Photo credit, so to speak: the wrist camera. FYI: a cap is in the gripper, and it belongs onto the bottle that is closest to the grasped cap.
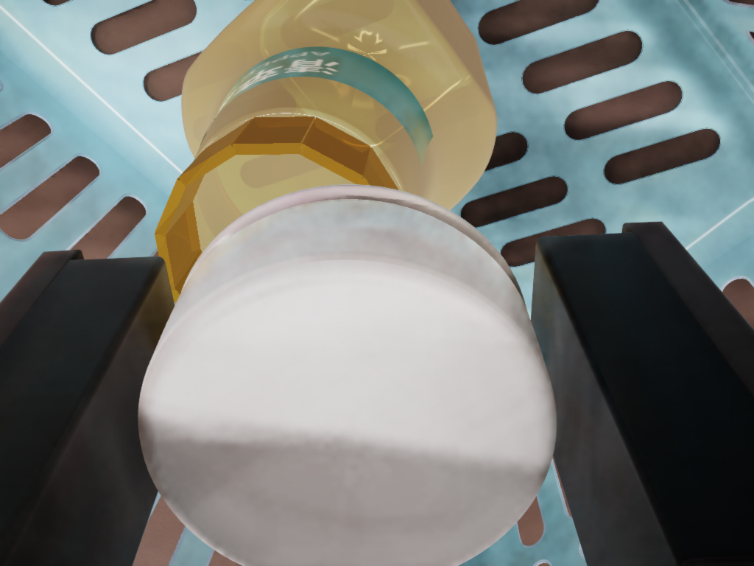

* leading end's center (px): (352, 349)
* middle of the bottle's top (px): (278, 262)
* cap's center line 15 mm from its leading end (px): (348, 437)
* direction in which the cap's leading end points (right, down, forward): [0.00, -0.46, 0.89]
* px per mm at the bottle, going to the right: 7.6
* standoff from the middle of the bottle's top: 17.2 mm
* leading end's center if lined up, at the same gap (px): (249, 329)
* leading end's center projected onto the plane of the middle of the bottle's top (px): (365, 278)
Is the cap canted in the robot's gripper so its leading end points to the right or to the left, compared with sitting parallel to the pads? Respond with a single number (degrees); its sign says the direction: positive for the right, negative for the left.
0
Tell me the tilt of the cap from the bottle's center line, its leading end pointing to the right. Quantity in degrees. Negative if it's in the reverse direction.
-4
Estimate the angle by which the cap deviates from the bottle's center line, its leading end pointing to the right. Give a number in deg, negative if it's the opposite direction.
-4
